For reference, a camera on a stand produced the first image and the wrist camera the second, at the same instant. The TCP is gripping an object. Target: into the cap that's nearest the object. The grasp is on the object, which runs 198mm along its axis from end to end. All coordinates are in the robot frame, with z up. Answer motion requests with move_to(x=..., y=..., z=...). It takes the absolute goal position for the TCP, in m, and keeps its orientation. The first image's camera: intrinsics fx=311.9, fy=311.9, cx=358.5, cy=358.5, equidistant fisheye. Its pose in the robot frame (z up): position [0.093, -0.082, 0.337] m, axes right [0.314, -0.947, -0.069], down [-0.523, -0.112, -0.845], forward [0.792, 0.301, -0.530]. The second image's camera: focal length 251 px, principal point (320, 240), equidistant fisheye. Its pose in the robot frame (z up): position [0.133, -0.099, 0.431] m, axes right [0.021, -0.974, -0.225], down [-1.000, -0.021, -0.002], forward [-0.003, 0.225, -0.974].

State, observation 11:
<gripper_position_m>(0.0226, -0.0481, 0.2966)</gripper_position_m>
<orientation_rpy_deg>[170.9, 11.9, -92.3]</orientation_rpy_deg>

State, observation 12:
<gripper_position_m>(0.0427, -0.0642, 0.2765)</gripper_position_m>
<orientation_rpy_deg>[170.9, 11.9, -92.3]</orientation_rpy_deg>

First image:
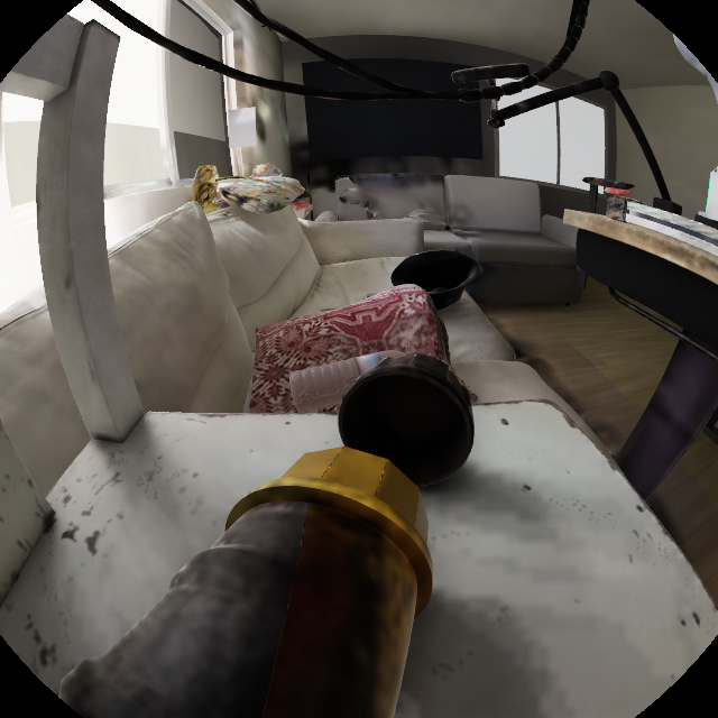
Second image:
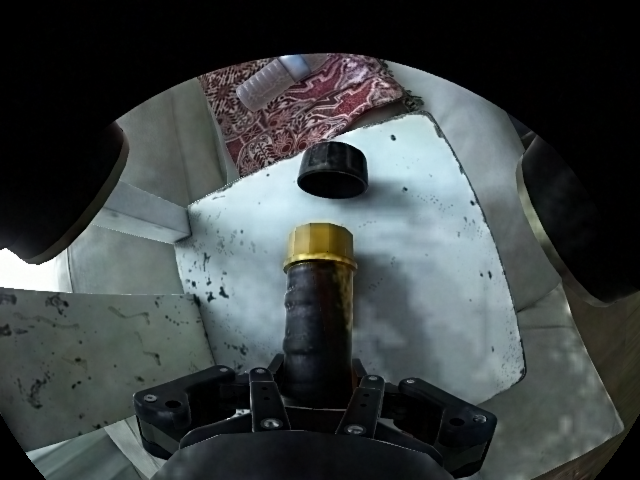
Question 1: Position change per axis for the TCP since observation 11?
(0.0201, -0.0161, -0.0201)
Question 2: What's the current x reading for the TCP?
0.0427 m
